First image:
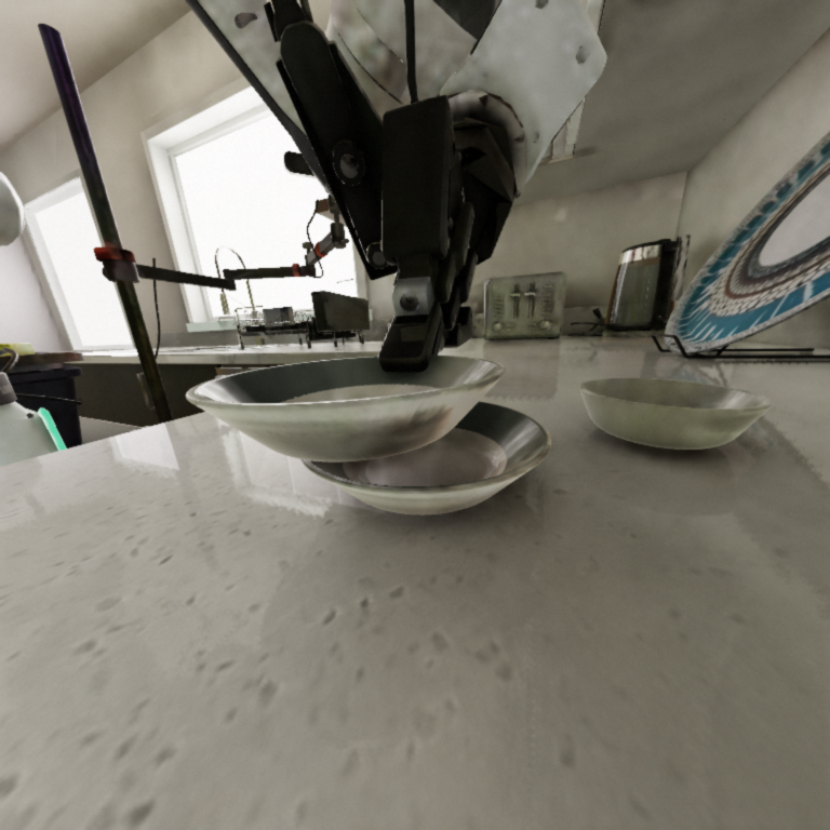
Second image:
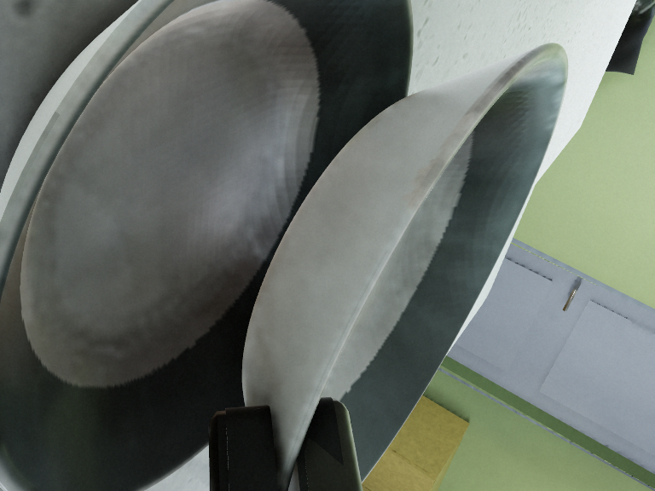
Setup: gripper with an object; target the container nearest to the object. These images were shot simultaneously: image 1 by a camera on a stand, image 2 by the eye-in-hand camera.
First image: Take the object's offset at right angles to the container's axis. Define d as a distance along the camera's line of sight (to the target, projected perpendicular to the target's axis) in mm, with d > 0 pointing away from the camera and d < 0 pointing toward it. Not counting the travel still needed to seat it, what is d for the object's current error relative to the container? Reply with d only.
-10.8
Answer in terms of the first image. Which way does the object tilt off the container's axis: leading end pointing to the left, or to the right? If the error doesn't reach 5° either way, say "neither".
neither
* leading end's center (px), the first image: (366, 428)
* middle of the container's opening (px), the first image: (423, 427)
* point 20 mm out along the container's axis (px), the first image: (421, 375)
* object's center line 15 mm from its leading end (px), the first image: (362, 384)
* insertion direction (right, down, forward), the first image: [0.05, 0.96, 0.29]
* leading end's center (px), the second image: (339, 251)
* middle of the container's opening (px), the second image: (255, 234)
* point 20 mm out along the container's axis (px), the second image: (370, 299)
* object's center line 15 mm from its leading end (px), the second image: (412, 292)
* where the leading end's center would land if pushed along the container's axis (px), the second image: (316, 239)
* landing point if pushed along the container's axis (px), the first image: (368, 441)
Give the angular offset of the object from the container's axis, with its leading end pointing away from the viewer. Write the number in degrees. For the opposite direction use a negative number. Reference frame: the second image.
0
